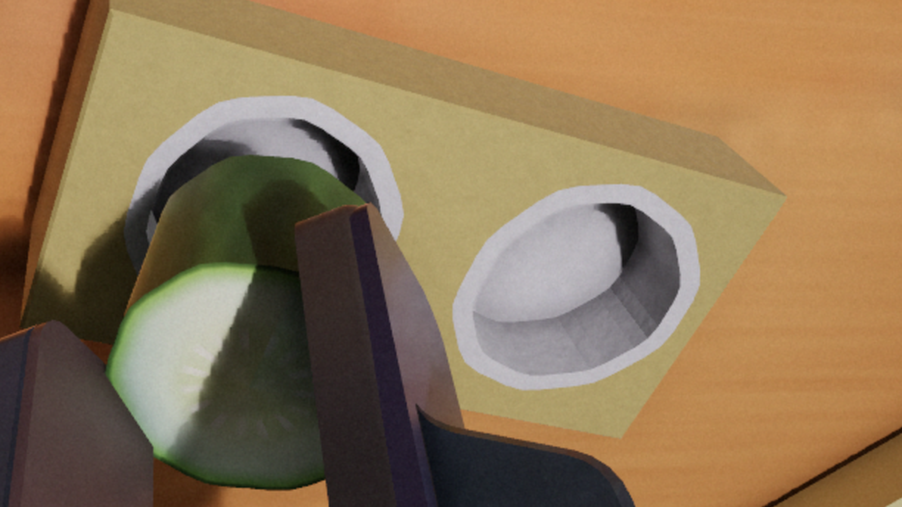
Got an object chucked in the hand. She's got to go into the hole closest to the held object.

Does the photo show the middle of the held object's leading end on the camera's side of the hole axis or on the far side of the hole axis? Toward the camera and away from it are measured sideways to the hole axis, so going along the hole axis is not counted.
Camera's side
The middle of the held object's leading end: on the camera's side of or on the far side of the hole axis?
Camera's side
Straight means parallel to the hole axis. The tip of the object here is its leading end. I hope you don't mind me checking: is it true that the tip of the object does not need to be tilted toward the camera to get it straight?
No
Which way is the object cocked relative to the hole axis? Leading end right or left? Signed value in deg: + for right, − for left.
13
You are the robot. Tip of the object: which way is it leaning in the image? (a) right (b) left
a
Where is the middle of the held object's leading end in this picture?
(269, 265)
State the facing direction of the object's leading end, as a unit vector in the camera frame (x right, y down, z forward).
[0.12, -0.49, 0.87]
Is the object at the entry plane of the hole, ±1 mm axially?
No
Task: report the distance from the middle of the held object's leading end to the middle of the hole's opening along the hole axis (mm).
13.6 mm
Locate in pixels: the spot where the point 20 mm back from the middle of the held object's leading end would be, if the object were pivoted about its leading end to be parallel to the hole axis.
(295, 372)
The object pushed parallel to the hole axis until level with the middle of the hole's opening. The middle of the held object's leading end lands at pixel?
(255, 208)
